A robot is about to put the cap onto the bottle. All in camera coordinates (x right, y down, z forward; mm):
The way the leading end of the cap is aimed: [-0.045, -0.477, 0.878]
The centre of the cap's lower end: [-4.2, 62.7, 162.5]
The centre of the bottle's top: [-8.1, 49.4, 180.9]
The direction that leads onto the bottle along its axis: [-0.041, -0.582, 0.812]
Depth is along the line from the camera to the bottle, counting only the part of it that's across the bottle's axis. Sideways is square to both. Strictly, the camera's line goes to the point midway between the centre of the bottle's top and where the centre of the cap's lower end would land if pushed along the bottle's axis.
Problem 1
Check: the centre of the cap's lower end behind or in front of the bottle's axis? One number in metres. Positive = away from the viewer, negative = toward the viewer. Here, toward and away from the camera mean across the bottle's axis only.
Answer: 0.0001
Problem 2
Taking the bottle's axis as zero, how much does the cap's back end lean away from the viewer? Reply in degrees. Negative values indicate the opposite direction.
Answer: -7
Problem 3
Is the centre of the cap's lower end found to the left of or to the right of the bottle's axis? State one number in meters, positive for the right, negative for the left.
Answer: 0.0029
